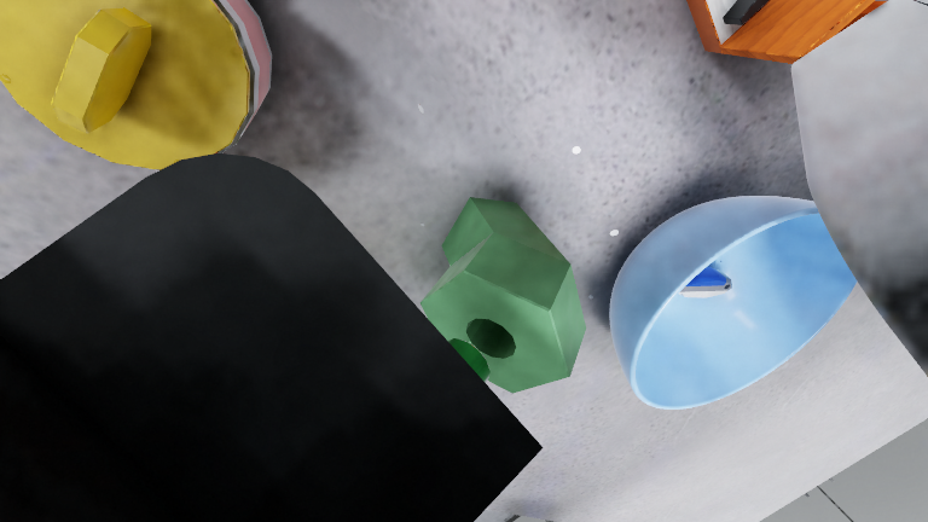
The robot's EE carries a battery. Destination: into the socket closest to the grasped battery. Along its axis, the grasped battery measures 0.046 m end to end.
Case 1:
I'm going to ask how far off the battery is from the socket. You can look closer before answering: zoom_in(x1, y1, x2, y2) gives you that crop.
zoom_in(380, 220, 580, 420)
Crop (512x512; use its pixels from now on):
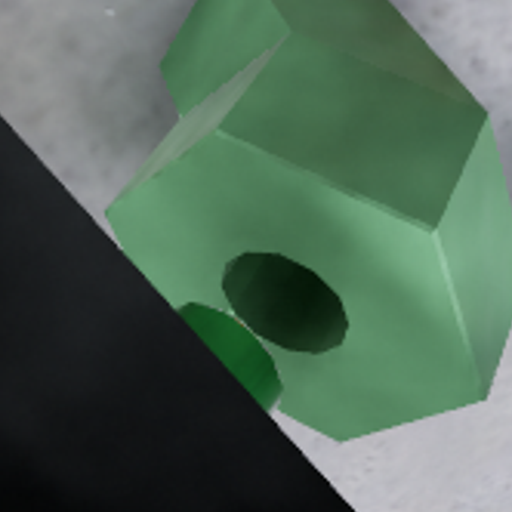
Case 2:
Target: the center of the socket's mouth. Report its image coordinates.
[283, 303]
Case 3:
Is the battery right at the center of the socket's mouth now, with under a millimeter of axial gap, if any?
No
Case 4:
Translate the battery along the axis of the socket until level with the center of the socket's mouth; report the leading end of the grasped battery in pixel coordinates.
[291, 250]
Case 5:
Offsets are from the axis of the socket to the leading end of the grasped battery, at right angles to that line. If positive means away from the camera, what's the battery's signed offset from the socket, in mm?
-11.2 mm
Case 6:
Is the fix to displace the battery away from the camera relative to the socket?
Yes
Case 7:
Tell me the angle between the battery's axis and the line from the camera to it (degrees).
63
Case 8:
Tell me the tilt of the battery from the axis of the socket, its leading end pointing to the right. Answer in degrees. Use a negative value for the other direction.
9
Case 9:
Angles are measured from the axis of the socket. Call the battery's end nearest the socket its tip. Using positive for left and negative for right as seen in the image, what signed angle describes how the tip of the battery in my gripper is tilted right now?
-9°
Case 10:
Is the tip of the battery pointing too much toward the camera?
Yes
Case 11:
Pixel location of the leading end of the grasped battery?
[231, 350]
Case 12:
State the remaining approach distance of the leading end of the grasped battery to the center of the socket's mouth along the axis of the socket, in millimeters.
18.4 mm
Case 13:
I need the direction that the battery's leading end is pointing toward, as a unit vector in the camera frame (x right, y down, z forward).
[0.60, -0.53, 0.60]
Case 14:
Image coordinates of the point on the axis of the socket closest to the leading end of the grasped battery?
[226, 403]
